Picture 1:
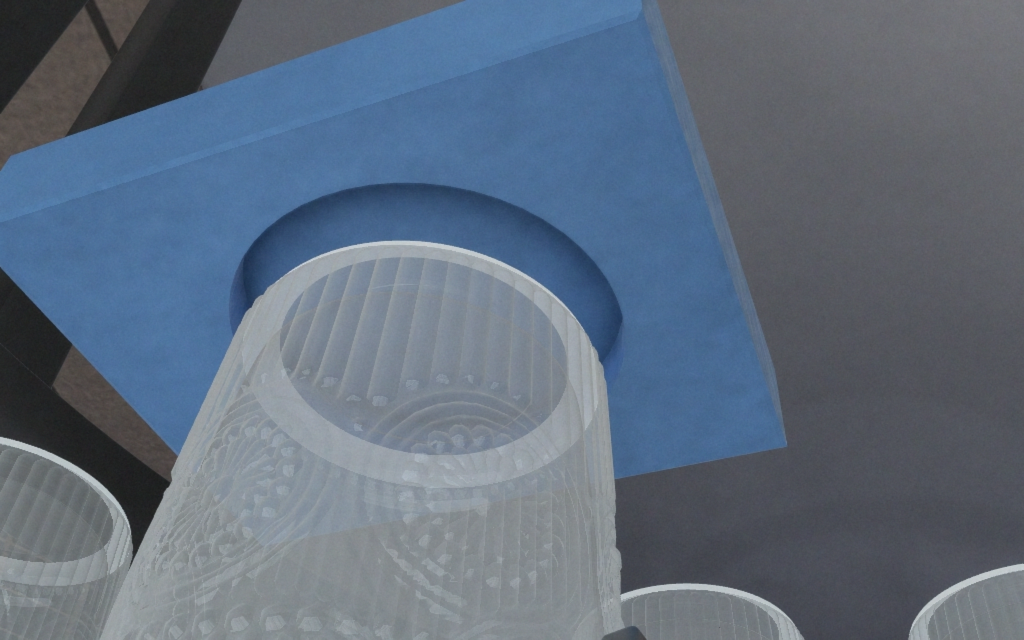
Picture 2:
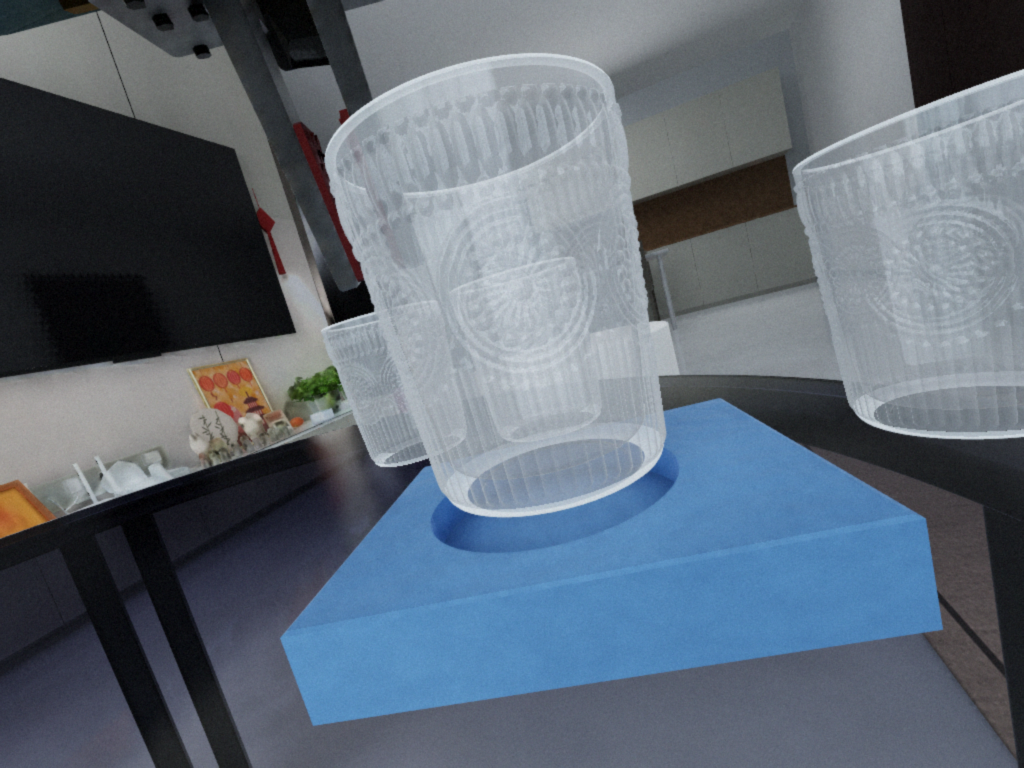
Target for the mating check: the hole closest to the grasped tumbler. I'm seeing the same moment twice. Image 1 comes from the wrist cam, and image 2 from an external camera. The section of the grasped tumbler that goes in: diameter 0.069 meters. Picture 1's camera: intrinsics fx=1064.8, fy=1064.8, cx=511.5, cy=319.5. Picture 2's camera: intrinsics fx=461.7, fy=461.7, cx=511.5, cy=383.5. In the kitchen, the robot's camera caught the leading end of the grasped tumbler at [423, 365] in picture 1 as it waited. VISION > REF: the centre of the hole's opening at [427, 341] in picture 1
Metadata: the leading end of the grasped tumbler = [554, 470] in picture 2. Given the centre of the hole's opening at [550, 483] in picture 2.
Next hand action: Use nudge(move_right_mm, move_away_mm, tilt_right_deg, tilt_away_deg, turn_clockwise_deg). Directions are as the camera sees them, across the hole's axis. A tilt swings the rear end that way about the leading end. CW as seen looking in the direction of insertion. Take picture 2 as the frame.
nudge(-2.0, -2.8, -1, 0, 0)
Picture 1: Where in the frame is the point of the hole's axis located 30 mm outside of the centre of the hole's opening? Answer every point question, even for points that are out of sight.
[406, 469]
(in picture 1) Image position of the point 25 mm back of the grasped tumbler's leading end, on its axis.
[405, 472]
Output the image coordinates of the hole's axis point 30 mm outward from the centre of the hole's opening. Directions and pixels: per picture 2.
[524, 387]
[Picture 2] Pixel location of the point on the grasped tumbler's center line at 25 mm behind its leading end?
[534, 391]
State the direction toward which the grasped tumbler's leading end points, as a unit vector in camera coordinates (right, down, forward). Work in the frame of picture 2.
[0.25, 0.96, 0.13]
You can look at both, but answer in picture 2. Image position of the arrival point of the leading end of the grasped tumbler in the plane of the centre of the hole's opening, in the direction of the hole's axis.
[556, 478]
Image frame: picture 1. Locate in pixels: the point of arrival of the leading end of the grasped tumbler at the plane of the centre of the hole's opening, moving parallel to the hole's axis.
[425, 354]
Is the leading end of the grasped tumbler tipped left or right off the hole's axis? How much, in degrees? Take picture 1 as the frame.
1 degree right
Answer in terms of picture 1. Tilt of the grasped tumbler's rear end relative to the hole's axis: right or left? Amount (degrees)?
1 degree left
